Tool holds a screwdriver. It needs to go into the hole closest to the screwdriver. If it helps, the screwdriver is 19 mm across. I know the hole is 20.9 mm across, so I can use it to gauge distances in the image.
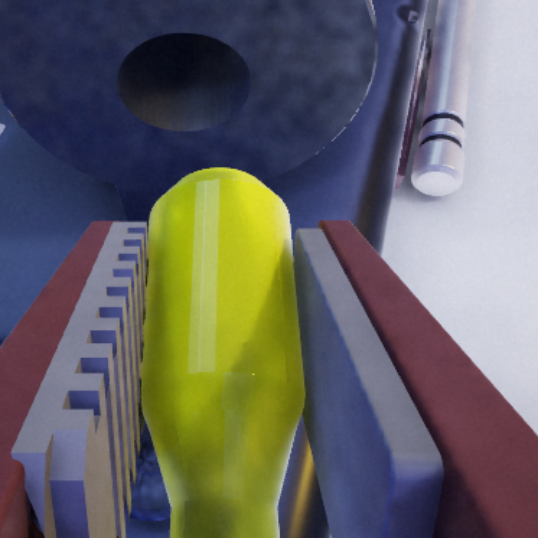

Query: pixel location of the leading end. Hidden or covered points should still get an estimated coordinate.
(218, 197)
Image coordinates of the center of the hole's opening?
(184, 86)
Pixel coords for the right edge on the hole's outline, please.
(251, 85)
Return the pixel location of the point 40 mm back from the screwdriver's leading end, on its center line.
(225, 507)
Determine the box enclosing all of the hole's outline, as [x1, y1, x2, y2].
[117, 32, 251, 131]
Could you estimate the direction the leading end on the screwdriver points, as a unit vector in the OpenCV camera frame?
[0.00, -0.84, 0.54]
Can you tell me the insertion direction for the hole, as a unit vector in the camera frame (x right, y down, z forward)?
[-0.02, -0.87, 0.50]
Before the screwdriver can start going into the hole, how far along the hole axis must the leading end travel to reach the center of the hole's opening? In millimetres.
21.3 mm
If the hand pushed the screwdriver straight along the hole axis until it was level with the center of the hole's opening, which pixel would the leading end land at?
(213, 86)
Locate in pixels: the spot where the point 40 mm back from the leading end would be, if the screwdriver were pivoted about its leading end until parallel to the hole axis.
(230, 510)
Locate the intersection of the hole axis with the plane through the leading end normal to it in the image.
(184, 198)
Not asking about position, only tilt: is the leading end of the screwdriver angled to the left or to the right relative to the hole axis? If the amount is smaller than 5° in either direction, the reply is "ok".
ok
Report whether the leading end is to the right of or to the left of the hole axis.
right
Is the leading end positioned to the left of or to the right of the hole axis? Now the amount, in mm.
right, 4.6 mm
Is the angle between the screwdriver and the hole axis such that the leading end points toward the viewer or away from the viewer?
away
